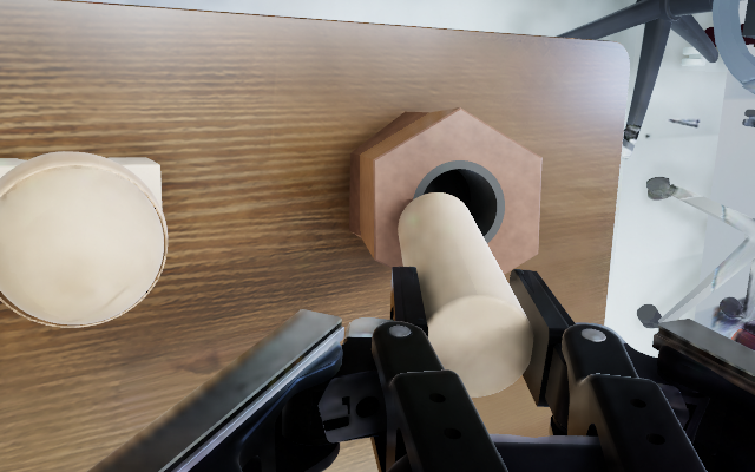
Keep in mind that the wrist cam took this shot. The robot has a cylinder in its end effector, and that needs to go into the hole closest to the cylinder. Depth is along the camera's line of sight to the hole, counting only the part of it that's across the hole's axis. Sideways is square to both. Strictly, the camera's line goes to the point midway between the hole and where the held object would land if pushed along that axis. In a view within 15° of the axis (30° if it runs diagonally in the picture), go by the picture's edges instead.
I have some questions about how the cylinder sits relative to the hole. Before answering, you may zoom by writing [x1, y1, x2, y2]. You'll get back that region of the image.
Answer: [280, 90, 580, 390]
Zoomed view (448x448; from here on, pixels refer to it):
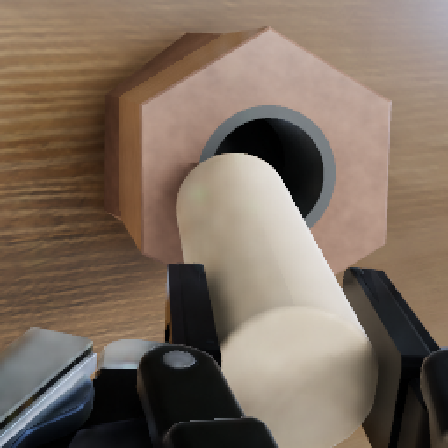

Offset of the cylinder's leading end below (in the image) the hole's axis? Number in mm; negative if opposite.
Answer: 11.2

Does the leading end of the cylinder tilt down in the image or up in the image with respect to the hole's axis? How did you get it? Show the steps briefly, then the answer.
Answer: Leading end at (231, 205)
50 mm back along its center line: (258, 285)
If it were straight, that would be at (285, 243)
The difference has a component of 50.4 px down in the image
At about 4.78 px/mm, that's 50.4 / 4.78 = 10.5 mm
Its tail end leans asin(10.5 / 50) = 12° that way, so its leading end points up in the image
Answer: Up

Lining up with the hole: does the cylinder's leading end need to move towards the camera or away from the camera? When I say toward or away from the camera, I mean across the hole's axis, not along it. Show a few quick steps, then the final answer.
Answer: Leading end at (231, 205), hole at (267, 176)
Gap along the axis ≈ 4.3 mm
Pushed straight in, it lands at (227, 202)
Its miss has a component of 20.6 px towards the camera
Scale that way ≈ 3.59 px/mm
Offset = 20.6 / 3.59 = 5.7 mm
Answer: Away
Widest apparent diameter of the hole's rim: 118 px
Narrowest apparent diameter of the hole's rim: 112 px
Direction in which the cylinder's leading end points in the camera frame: [-0.02, -0.35, 0.94]
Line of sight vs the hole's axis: 17 degrees
